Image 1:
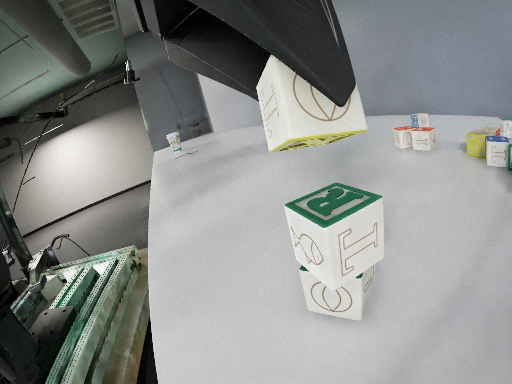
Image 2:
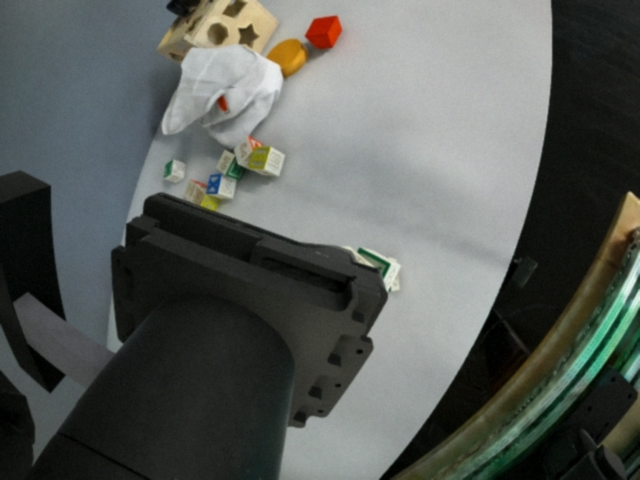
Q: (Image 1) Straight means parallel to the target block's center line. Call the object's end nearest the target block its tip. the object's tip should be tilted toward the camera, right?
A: no
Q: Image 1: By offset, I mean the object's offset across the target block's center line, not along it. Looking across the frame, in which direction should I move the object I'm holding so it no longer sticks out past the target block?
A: To the right.
